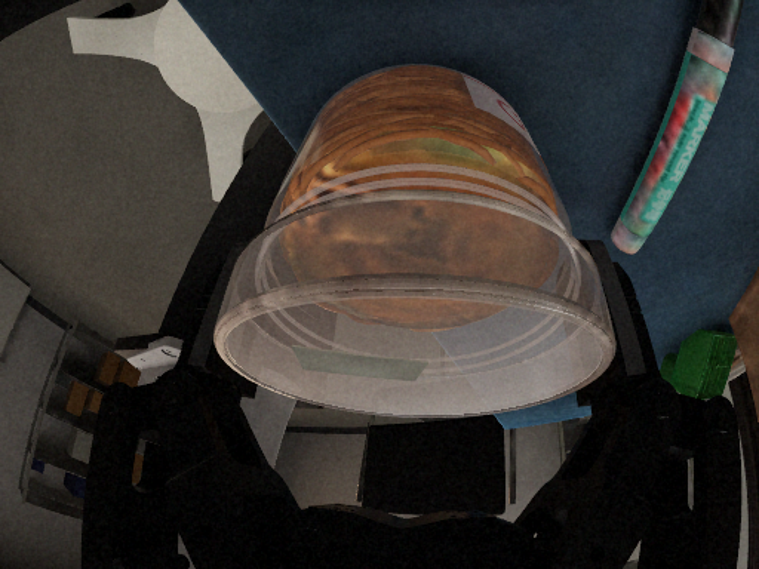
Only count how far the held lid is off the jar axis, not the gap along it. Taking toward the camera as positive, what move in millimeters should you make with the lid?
-3.3 mm
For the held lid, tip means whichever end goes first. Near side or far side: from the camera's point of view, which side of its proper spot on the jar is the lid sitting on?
Near side
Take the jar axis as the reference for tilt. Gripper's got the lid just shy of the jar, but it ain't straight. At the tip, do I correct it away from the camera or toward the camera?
Away
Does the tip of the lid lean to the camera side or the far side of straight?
It leans to the camera side, by 4°.
